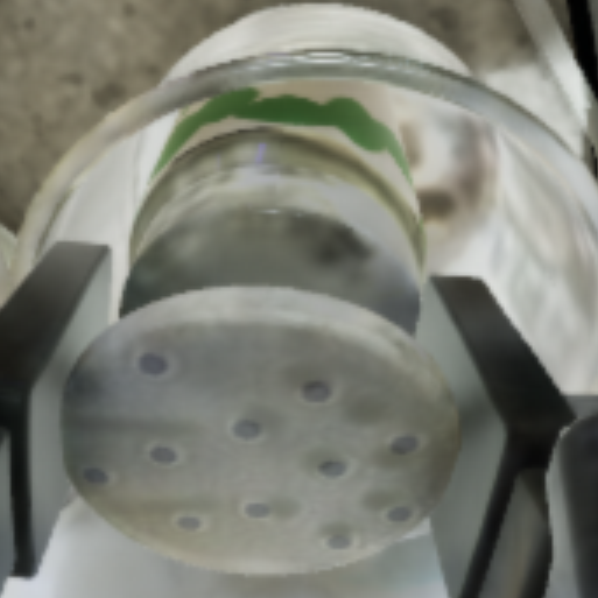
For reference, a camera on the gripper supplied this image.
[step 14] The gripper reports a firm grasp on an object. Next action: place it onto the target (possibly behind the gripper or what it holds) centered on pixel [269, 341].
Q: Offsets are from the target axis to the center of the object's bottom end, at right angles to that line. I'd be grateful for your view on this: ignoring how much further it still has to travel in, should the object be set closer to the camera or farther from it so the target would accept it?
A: farther

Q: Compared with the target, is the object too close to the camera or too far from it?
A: Too close

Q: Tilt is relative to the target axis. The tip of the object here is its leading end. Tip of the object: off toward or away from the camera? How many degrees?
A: Toward, 3°

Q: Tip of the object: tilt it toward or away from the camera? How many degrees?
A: Away, 3°

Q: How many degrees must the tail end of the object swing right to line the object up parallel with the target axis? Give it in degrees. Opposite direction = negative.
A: -1
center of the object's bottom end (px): [258, 434]
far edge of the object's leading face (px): [246, 543]
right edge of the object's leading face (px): [451, 442]
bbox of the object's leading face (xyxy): [65, 280, 455, 543]
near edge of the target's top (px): [282, 205]
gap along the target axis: 26 mm
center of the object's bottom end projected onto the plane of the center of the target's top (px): [273, 291]
